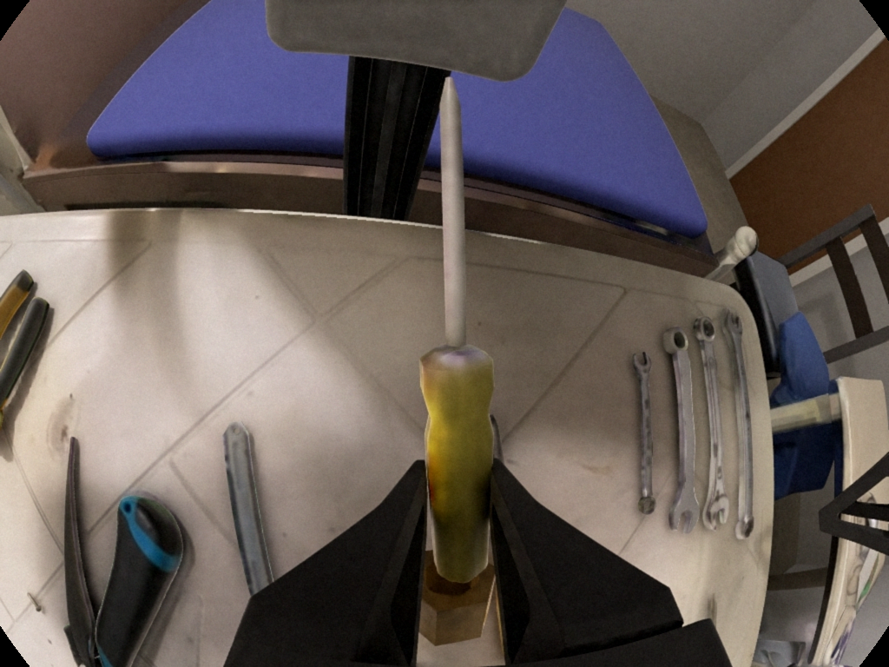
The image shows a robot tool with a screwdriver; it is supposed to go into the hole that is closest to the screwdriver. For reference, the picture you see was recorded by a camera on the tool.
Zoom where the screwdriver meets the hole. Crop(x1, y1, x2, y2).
crop(370, 370, 590, 590)
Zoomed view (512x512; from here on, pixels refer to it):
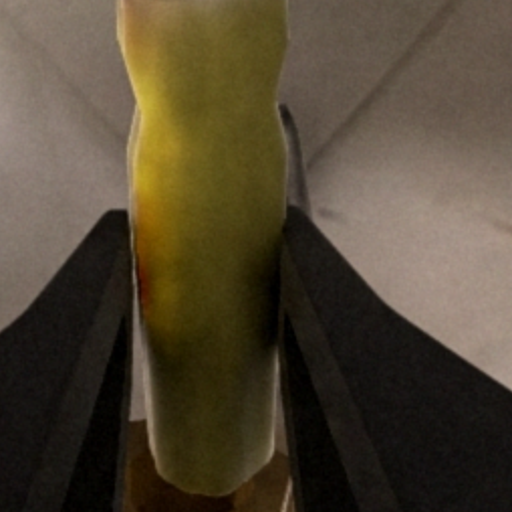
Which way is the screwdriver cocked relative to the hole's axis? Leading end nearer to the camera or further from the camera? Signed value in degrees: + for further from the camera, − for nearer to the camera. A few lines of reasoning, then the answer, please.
If it were straight, the screwdriver would be seen about 41° from end-on
It's seen about 38° from end-on
Its tail end leans 41 - 38 = 3° nearer to the camera, so its leading end points further from the camera
=> 3
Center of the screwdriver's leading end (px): (212, 468)
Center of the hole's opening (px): (188, 479)
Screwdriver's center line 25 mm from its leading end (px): (211, 367)
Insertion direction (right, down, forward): [-0.04, 0.98, 0.21]
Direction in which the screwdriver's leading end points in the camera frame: [0.03, 0.97, 0.26]
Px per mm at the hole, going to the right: 6.1
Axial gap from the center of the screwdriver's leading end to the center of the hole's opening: 2.9 mm
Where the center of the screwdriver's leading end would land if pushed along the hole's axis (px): (210, 479)
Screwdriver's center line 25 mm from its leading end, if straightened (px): (222, 362)
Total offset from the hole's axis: 3.7 mm
